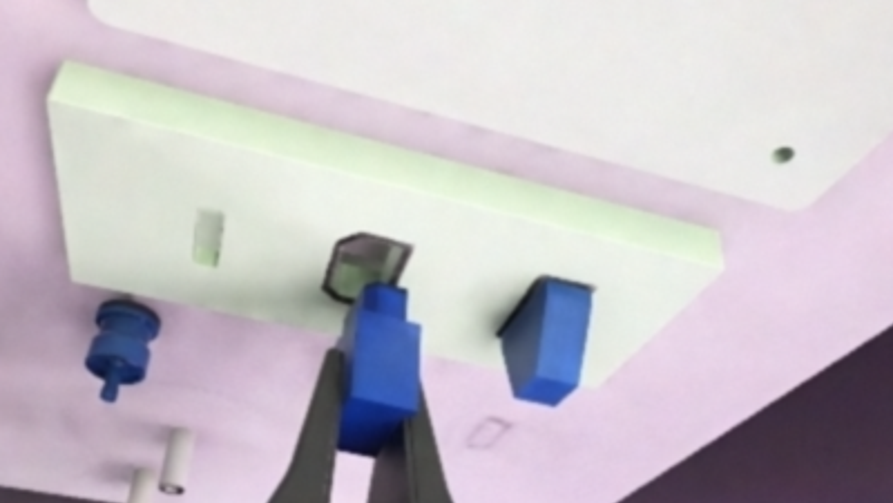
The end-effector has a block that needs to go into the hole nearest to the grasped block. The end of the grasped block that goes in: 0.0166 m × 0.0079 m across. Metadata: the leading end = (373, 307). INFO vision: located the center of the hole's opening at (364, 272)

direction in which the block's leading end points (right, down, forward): [0.04, -0.87, 0.49]
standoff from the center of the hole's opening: 4.3 mm
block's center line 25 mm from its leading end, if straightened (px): (361, 423)
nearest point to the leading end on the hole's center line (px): (362, 291)
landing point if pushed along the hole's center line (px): (374, 289)
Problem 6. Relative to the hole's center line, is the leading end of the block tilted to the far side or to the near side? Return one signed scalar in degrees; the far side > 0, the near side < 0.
+1
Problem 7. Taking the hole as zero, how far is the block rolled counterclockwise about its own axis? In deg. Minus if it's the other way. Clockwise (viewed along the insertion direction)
-6
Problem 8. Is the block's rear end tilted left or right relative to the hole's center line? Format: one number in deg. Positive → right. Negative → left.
+1
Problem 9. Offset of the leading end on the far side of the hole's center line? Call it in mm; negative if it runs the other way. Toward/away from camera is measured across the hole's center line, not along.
+5.0
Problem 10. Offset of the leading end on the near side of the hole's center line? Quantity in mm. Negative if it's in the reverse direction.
-5.0
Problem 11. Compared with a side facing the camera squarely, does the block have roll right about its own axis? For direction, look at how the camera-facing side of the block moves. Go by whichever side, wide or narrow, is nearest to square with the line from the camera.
yes
